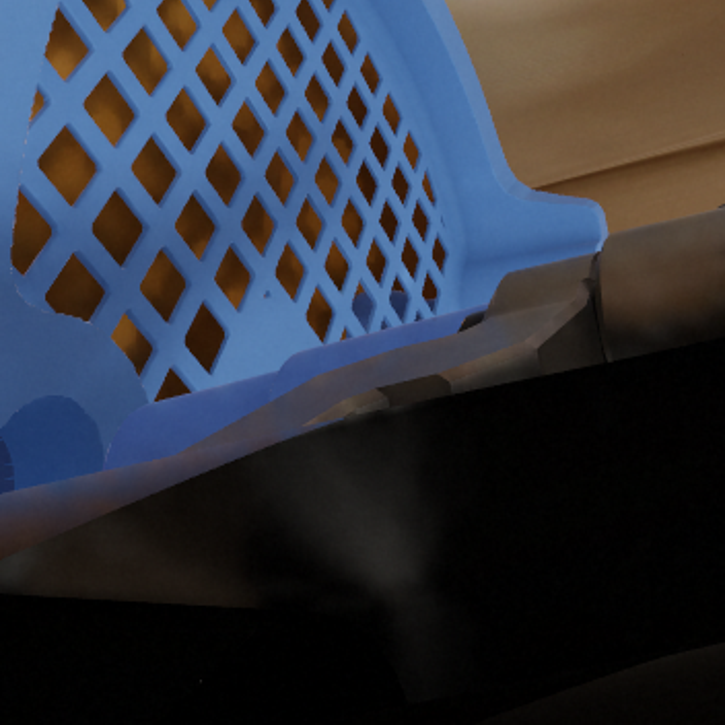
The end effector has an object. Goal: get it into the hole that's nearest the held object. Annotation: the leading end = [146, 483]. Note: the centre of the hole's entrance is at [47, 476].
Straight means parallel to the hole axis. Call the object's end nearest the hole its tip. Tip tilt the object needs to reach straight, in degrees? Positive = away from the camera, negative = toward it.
+2°

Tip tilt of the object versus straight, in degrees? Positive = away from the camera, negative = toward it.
-2°

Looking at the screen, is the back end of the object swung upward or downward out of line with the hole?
upward

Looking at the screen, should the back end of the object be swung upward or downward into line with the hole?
downward

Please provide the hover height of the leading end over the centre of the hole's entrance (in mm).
12.2 mm

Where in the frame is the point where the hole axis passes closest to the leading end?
[145, 455]

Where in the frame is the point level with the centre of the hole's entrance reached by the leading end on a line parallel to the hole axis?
[48, 504]
